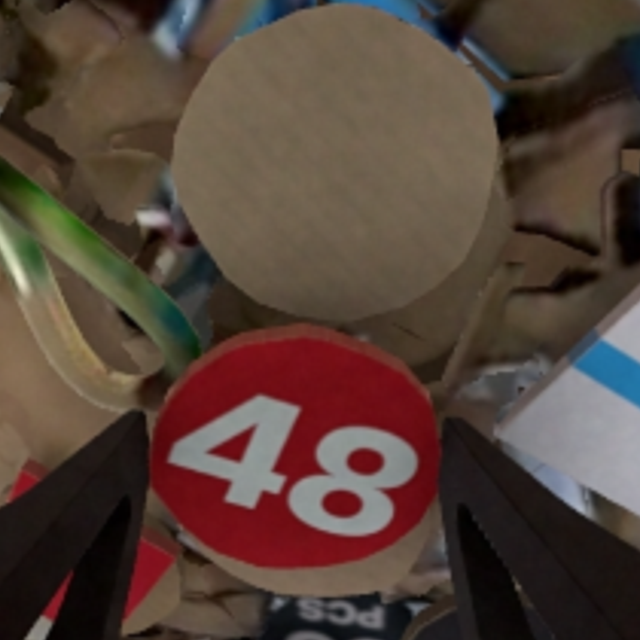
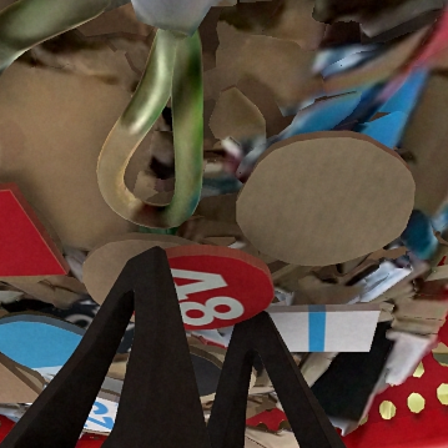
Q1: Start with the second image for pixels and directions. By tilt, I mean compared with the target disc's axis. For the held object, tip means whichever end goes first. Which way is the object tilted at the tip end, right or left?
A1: Left

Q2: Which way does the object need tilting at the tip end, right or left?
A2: Right

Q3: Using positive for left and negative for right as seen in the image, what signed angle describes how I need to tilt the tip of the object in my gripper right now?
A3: -7°

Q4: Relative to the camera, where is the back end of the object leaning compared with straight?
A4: Away from the camera

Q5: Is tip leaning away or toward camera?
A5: toward

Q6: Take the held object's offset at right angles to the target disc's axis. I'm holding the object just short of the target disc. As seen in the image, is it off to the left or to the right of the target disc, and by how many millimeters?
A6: To the right, 14.5 mm

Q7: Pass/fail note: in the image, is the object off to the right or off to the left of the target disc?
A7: Off to the right

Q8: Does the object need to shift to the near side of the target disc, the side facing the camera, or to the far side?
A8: far

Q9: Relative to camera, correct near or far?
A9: Far
